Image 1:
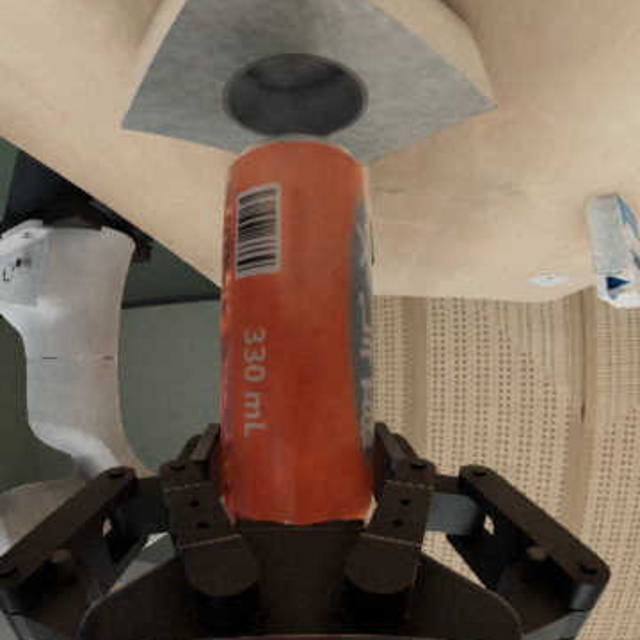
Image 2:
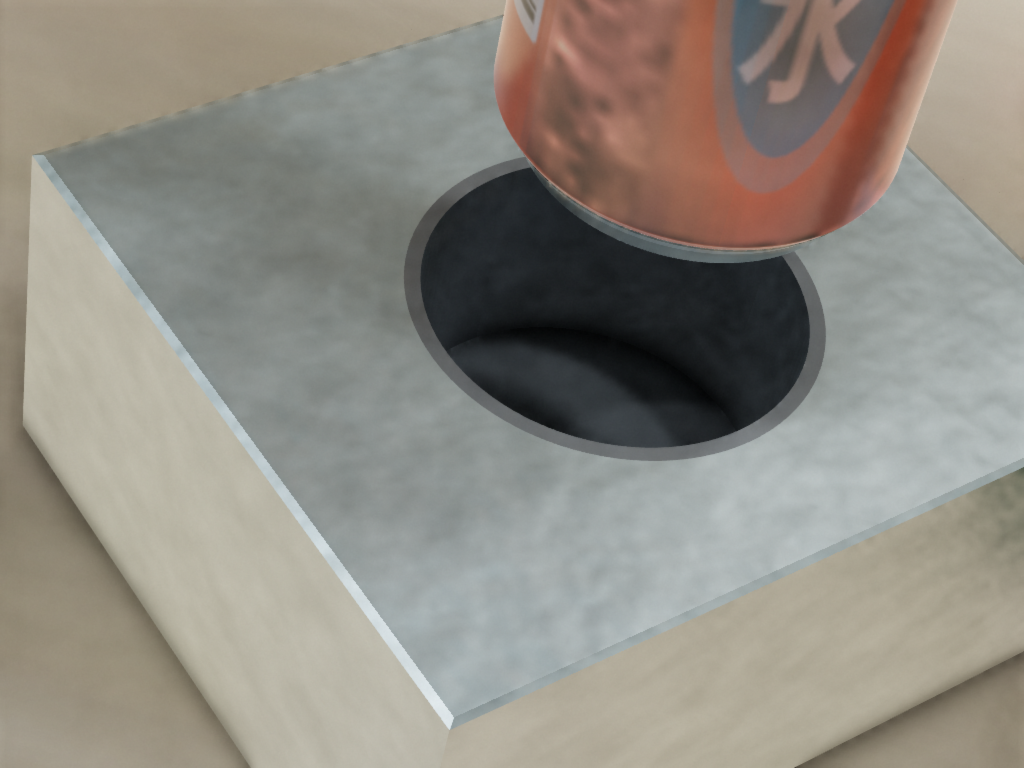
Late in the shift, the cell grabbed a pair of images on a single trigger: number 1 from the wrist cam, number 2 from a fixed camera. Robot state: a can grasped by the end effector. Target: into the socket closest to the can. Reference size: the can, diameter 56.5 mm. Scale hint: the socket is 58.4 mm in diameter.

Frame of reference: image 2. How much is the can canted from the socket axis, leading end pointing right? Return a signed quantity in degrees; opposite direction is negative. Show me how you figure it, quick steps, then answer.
Leading end at x=688, y=142
20 mm back along its center line: x=718, y=29
If it were straight, that would be at x=720, y=30
The difference has a component of 2.1 px left
At about 7.58 px/mm, that's 2.1 / 7.58 = 0.3 mm
Its tail end leans asin(0.3 / 20) = 1° that way, so its leading end points right
So: 1
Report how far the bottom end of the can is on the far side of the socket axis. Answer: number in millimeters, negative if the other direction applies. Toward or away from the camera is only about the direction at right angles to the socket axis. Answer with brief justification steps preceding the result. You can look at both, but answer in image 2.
Image 2: leading end at x=688, y=142, socket at x=616, y=297
Image 1: leading end at x=295, y=166, socket at x=295, y=102
Let g be the gap along the axis, d the offset away from image 2's camera, and s the offset to the right in image 2
s ≈ 3.8 mm
In image 2 it looks 23.2 mm out along the axis: 0.72 g + 0.69 d = 23.2
In image 1 it looks -0.5 mm across the axis (right is positive): 0.99 d + 0.12 s = -0.5
Solving: g = 33.1 mm, d = -1.0 mm
So: -1.0
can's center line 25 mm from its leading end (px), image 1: x=296, y=218
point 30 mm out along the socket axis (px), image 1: x=296, y=155
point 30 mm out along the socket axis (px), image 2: x=658, y=147
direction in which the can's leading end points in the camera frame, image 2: [-0.15, 0.67, 0.72]
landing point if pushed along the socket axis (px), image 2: x=640, y=309
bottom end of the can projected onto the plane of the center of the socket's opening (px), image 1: x=294, y=107
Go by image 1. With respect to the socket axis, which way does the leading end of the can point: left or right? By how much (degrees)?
0°
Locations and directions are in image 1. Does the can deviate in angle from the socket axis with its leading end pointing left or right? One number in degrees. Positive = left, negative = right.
0
